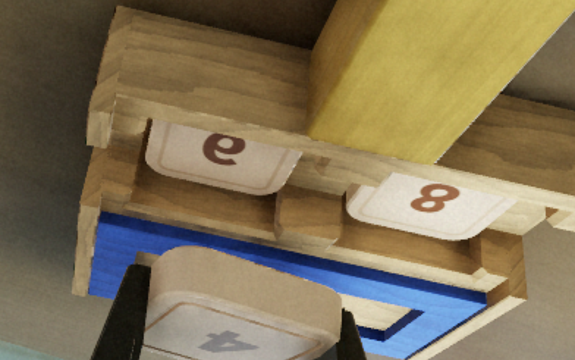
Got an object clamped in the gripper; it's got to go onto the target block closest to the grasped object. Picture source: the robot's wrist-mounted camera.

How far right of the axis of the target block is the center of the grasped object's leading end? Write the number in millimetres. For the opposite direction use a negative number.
4.0
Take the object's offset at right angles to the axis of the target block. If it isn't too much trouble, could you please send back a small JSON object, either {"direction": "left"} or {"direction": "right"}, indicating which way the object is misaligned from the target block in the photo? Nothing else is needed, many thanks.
{"direction": "right"}
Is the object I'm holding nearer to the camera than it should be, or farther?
It's nearer than it should be.
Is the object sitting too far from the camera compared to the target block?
No
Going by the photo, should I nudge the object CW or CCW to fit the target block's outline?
Nudge it 13° CCW.
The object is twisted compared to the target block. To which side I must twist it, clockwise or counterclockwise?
Counterclockwise
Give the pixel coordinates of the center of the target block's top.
(223, 149)
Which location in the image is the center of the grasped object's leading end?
(227, 296)
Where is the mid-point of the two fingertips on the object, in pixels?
(221, 340)
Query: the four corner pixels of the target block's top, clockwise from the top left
(160, 86), (322, 122), (276, 201), (140, 171)
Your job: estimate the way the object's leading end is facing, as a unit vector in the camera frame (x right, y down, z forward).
[0.16, -0.87, 0.47]
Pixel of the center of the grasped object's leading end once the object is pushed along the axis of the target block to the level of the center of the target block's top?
(249, 127)
